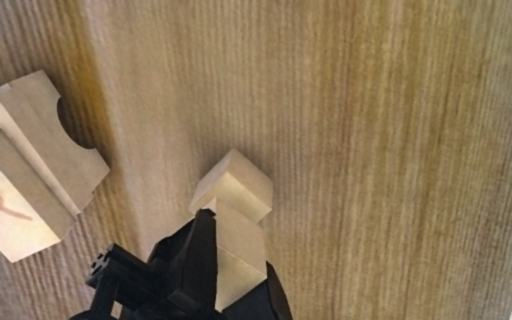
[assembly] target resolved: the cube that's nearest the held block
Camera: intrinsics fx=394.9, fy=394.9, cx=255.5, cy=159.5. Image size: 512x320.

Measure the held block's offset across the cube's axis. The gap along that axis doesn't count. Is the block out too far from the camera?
Yes
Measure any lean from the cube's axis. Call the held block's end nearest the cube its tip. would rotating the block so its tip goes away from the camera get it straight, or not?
yes
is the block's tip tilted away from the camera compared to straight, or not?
no
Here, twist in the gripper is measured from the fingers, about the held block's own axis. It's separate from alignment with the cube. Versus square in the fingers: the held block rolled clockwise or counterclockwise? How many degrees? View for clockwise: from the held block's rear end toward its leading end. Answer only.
Counterclockwise, 5.2 degrees
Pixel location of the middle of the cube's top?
(229, 210)
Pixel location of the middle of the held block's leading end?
(219, 230)
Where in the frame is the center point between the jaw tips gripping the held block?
(218, 249)
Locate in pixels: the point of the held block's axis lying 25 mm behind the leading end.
(218, 271)
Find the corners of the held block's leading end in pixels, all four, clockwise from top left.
(174, 232), (216, 195), (263, 228), (222, 261)
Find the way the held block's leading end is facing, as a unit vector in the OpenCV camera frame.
[-0.06, -0.53, 0.85]
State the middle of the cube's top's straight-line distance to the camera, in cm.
19.5 cm
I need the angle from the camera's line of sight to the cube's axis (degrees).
32.7 degrees
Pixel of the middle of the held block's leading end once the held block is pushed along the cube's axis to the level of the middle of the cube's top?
(222, 215)
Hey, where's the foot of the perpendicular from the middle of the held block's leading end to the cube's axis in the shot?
(226, 224)
